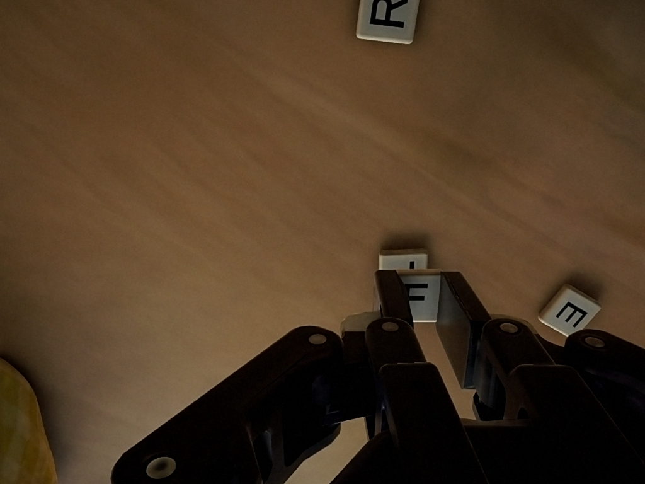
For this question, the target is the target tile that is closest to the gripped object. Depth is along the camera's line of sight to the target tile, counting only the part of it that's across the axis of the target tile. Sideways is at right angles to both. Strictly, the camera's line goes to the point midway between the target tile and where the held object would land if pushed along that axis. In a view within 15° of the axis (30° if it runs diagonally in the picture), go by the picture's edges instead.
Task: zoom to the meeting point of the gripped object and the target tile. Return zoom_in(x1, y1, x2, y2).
zoom_in(330, 230, 450, 350)
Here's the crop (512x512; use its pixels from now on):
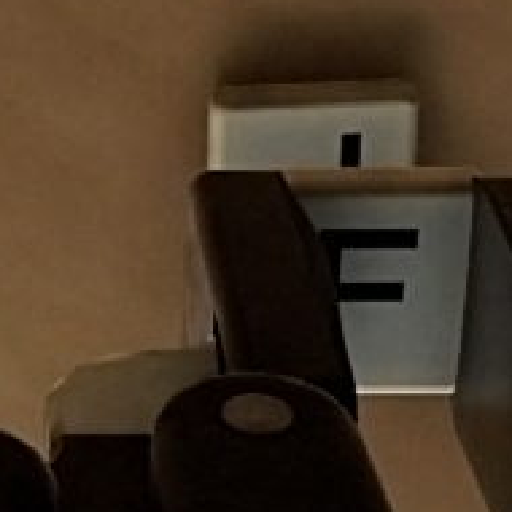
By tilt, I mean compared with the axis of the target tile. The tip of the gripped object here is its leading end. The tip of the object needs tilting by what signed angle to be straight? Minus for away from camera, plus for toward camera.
+3°
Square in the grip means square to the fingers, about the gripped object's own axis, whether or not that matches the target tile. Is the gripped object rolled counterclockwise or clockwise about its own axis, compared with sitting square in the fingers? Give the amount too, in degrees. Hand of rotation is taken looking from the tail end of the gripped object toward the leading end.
1 degree counterclockwise
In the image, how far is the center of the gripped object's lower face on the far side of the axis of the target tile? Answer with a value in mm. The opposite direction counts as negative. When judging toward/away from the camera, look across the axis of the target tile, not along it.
-4
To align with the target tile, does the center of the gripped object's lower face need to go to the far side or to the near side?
Far side
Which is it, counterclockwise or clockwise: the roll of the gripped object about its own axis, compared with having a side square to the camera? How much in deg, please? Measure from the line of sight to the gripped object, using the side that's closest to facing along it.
22 degrees clockwise
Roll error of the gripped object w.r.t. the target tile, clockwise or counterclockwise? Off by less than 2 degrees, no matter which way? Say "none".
none
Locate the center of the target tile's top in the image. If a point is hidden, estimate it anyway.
x=315, y=191
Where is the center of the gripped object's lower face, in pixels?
x=358, y=270
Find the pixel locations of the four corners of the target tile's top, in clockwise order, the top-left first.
x=213, y=100, x=423, y=91, x=412, y=278, x=210, y=287
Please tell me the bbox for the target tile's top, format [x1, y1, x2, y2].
[210, 91, 423, 287]
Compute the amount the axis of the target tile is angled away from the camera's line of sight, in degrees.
28
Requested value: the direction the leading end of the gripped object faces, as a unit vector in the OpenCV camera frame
[0.00, -0.35, 0.94]
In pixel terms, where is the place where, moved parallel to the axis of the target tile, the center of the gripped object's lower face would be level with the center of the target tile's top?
x=302, y=149
